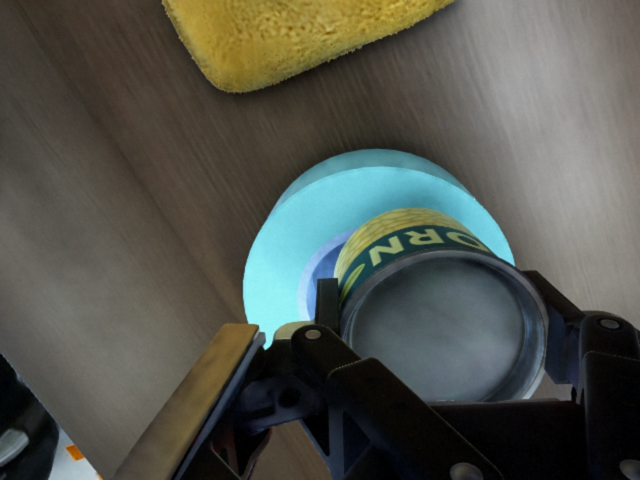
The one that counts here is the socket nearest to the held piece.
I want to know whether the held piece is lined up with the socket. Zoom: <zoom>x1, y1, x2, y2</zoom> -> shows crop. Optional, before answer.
<zoom>250, 110, 610, 470</zoom>
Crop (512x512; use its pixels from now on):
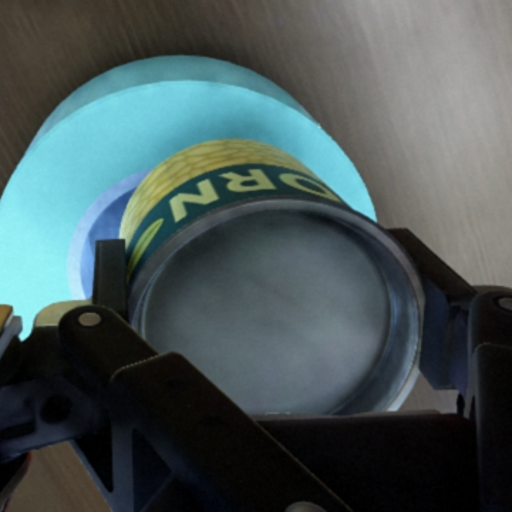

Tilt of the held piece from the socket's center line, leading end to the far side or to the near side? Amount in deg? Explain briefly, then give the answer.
If it were straight, the held piece would be seen about 26° from end-on
It's seen about 25° from end-on
Its rear end leans 26 - 25 = 1° to the near side, so its leading end points to the far side
So: far side, 1°

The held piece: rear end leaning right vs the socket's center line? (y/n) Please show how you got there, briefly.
Leading end at [226, 243]
50 mm back along its center line: [267, 329]
If it were straight, that would be at [251, 338]
The difference has a component of 17.3 px right
At about 4.58 px/mm, that's 17.3 / 4.58 = 3.8 mm
Its rear end leans asin(3.8 / 50) = 4° that way, so its leading end points left
So: yes

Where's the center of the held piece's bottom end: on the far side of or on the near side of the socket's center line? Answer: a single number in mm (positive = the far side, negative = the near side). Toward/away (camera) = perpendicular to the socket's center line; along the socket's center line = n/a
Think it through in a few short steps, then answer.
Leading end at [226, 243], socket at [180, 272]
Gap along the axis ≈ 19.7 mm
Pushed straight in, it lands at [219, 217]
Its miss has a component of 49.2 px to the near side
Scale that way ≈ 2.76 px/mm
Offset = 49.2 / 2.76 = 17.8 mm
So: -17.8
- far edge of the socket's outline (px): [195, 357]
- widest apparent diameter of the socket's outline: 203 px
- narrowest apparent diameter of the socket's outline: 180 px
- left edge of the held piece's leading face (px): [120, 262]
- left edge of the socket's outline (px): [82, 286]
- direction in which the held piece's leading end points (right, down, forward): [0.01, -0.30, 0.95]
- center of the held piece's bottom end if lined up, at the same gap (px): [183, 302]
